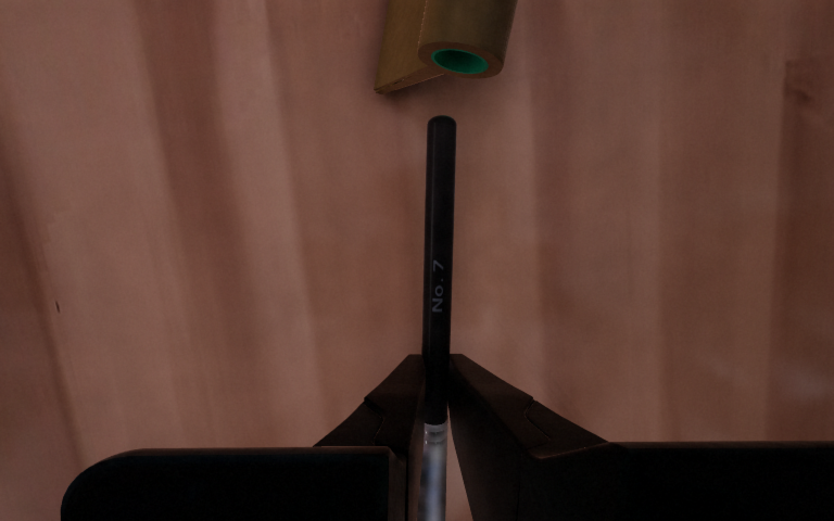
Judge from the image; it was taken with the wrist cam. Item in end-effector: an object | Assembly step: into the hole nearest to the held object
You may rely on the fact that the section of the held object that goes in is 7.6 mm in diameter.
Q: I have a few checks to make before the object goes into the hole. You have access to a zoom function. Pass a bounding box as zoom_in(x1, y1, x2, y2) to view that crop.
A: zoom_in(290, 0, 540, 250)
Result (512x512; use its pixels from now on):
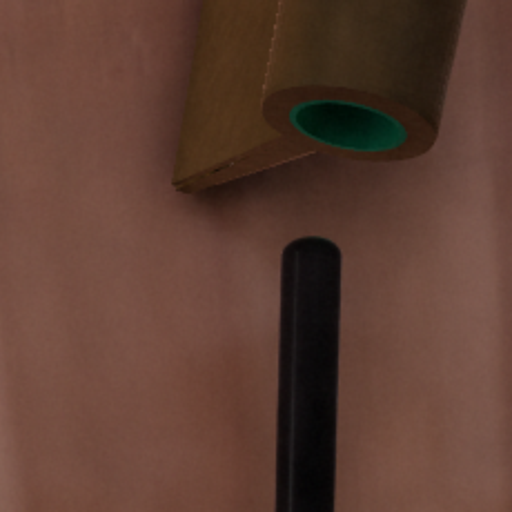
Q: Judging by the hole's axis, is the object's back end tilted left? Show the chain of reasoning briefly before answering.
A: Leading end at (311, 236)
20 mm back along its center line: (307, 410)
If it were straight, that would be at (277, 407)
The difference has a component of 29.6 px right
At about 8.26 px/mm, that's 29.6 / 8.26 = 3.6 mm
Its back end leans asin(3.6 / 20) = 10° that way, so its leading end points left
Answer: no
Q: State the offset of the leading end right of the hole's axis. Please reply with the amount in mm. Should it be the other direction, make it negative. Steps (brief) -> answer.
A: Leading end at (311, 236), hole at (347, 127)
Gap along the axis ≈ 12.3 mm
Pushed straight in, it lands at (334, 125)
Its miss has a component of 13.7 px left
Scale that way ≈ 8.79 px/mm
Offset = 13.7 / 8.79 = 1.6 mm
Answer: -1.6
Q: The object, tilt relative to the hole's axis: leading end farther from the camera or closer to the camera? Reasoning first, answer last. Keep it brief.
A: If it were straight, the object would be seen about 77° from end-on
It's seen about 81° from end-on
Its back end leans 81 - 77 = 4° farther from the camera, so its leading end points closer to the camera
Answer: closer
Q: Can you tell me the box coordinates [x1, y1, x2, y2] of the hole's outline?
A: [296, 103, 399, 148]
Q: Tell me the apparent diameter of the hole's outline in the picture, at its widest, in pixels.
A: 106 px
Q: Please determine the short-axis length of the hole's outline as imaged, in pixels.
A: 41 px
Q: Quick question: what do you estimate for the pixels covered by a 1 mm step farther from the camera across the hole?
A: 3.4
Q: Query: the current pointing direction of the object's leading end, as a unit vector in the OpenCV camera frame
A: [0.01, -0.98, -0.22]
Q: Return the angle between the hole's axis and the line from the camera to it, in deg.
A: 70 degrees
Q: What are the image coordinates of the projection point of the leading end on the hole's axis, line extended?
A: (325, 238)
